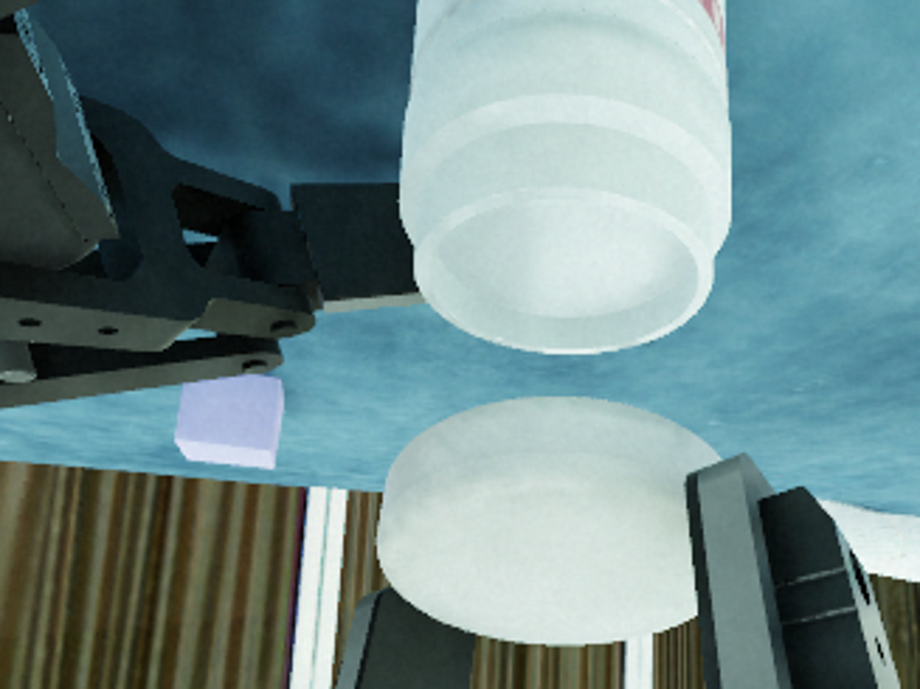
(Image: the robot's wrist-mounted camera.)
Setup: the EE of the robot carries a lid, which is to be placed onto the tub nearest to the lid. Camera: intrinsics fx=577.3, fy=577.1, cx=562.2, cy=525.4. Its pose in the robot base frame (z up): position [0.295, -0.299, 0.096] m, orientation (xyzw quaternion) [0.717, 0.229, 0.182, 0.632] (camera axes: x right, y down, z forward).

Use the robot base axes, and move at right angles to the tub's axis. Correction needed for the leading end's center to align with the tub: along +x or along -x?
-x

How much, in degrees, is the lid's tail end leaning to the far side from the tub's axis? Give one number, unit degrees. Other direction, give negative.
-25

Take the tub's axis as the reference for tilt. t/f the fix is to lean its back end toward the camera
false

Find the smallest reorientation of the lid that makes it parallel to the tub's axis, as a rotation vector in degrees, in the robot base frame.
[21, 14, 0]

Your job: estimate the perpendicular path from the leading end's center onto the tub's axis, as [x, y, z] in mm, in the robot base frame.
[-6.6, 9.0, 0.0]

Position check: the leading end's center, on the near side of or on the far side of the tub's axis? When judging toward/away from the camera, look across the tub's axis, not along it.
far side

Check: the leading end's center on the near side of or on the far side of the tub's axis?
far side

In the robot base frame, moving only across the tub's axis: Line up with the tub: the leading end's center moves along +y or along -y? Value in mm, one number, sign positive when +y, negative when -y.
+9
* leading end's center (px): (560, 517)
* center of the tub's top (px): (563, 292)
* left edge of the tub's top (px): (417, 287)
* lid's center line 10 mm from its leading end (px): (558, 571)
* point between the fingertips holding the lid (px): (554, 579)
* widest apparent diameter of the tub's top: 296 px
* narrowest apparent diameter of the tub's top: 164 px
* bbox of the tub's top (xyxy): [413, 189, 709, 353]
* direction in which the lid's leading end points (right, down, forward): [0.02, -0.84, 0.54]
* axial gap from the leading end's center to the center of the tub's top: 33 mm
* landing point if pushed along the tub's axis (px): (565, 327)
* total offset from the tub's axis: 11 mm
